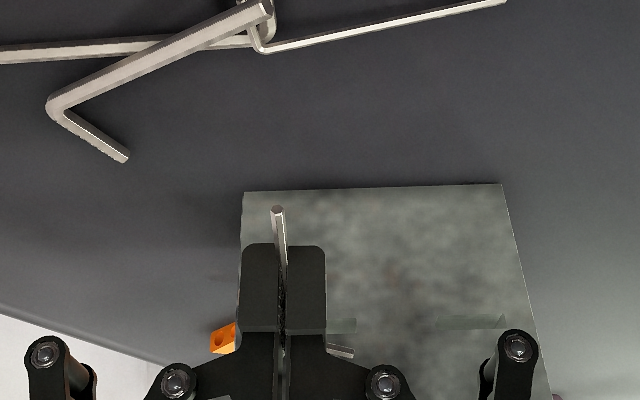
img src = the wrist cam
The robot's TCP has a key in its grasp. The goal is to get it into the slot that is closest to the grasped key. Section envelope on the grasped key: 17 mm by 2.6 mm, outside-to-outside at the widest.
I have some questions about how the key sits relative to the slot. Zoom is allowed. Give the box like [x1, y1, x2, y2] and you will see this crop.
[220, 180, 440, 400]
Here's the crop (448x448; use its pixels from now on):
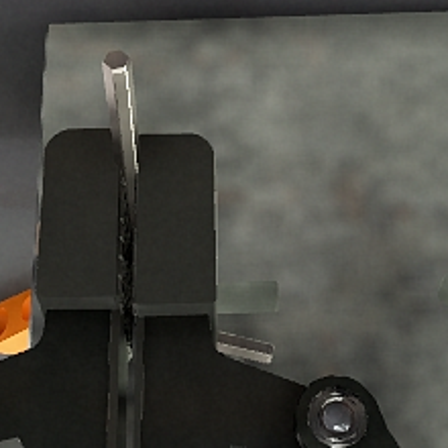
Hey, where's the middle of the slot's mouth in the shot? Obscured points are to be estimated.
x=206, y=298
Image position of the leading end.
x=207, y=342
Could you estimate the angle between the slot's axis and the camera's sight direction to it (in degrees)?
20
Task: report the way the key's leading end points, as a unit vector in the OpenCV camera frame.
[0.01, 0.62, 0.79]
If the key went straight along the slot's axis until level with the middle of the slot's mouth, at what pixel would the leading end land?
x=208, y=350
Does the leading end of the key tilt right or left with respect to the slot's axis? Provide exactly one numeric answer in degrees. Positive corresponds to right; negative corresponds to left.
-1
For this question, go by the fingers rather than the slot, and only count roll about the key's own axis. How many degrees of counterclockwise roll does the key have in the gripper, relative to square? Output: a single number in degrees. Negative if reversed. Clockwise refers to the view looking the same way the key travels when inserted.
-15
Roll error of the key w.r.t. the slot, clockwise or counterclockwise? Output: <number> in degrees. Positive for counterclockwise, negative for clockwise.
-16
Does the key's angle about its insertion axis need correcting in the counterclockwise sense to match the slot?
Yes.
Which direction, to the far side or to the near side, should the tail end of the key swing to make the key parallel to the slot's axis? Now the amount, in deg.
5 degrees to the near side
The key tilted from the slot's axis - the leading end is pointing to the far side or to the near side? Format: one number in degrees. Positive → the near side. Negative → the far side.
5
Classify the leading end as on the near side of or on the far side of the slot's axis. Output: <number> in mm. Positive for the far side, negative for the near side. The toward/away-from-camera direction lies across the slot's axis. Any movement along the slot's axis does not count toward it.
-7
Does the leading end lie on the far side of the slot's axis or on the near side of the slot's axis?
Near side
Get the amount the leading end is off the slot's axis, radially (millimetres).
7
